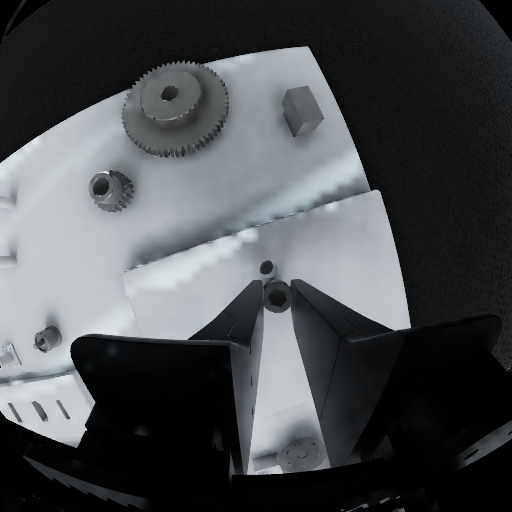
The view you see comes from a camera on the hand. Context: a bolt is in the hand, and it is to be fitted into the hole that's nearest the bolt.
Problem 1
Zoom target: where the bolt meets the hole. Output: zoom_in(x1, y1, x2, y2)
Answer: zoom_in(220, 230, 320, 330)
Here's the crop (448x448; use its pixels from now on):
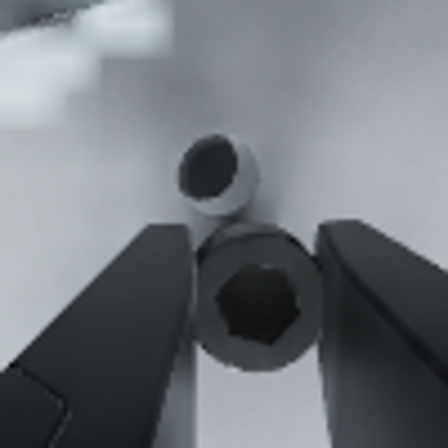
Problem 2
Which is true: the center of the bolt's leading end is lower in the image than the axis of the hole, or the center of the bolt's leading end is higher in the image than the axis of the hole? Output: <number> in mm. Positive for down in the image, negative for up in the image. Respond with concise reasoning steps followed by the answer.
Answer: Leading end at (236, 258), hole at (218, 175)
Gap along the axis ≈ 0.8 mm
Pushed straight in, it lands at (235, 257)
Its miss has a component of 82.2 px down in the image
Scale that way ≈ 8.84 px/mm
Offset = 82.2 / 8.84 = 9.3 mm
=> 9.3
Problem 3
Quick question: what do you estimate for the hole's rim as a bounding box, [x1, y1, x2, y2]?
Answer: [178, 135, 257, 215]
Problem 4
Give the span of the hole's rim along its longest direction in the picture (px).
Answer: 81 px
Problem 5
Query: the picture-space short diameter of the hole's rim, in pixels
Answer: 78 px
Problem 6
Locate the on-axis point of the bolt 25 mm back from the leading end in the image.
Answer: (255, 297)
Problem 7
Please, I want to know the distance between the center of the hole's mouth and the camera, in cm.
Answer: 13.2 cm
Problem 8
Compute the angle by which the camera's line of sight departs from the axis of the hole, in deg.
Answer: 10°
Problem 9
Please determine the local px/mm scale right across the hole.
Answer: 8.9
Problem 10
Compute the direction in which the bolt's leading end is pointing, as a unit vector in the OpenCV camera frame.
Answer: [0.00, -0.02, 1.00]
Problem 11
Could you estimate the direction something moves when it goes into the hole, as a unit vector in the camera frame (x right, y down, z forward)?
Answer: [-0.10, -0.05, 0.99]
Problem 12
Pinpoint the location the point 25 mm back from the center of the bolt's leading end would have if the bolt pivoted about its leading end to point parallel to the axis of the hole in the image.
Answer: (280, 303)
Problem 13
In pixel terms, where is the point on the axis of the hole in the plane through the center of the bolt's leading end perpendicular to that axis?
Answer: (219, 175)
